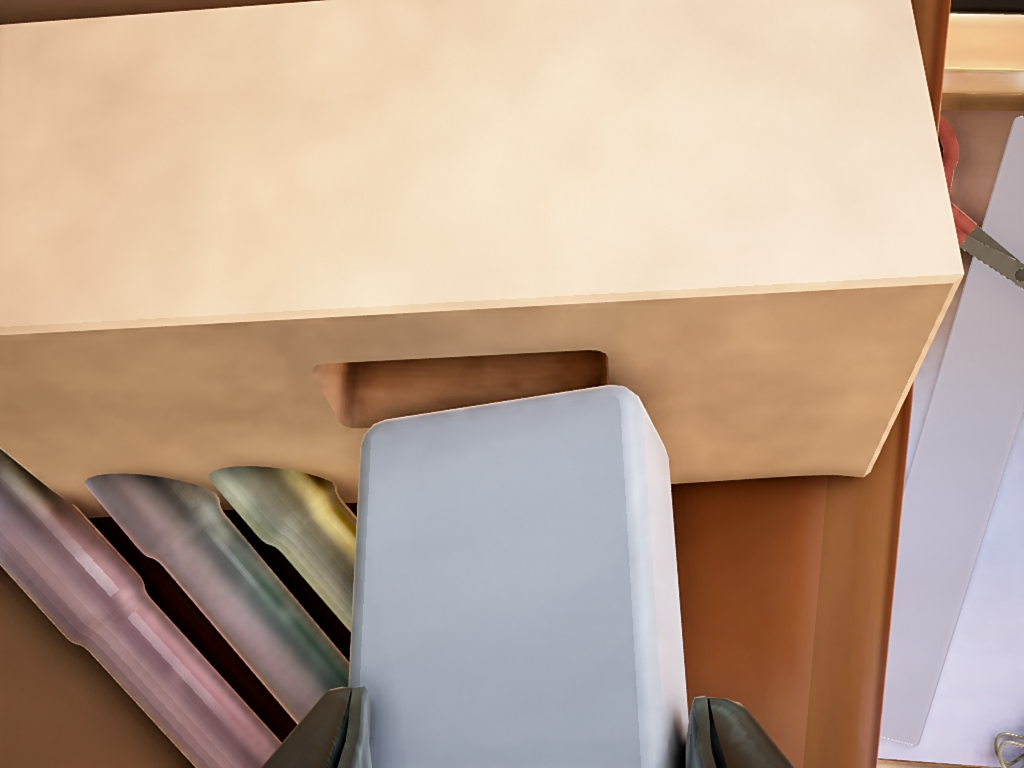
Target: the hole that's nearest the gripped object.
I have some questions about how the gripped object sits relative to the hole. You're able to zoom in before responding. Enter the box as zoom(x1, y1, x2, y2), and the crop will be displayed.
zoom(310, 148, 930, 768)
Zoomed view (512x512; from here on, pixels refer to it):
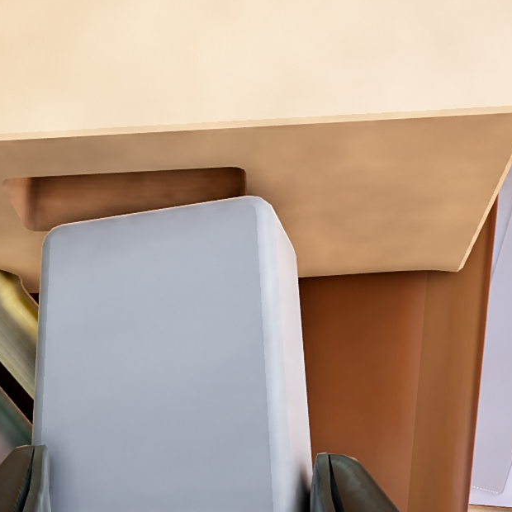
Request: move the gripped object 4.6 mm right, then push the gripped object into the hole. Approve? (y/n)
No. That move goes the wrong way. Turn the gripped object 13 degrees clockwise, as seen from its rear end. Shift the gripped object 4.6 mm left. Then guide it straight in.
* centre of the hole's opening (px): (129, 201)
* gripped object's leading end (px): (170, 231)
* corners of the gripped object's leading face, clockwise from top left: (40, 222), (267, 187), (294, 240), (88, 269)
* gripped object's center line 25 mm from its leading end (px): (173, 456)
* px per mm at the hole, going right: 8.8
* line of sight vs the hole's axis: 65 degrees
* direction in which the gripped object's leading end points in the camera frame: [-0.01, -0.89, 0.46]
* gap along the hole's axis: 3.8 mm
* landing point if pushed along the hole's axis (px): (169, 201)
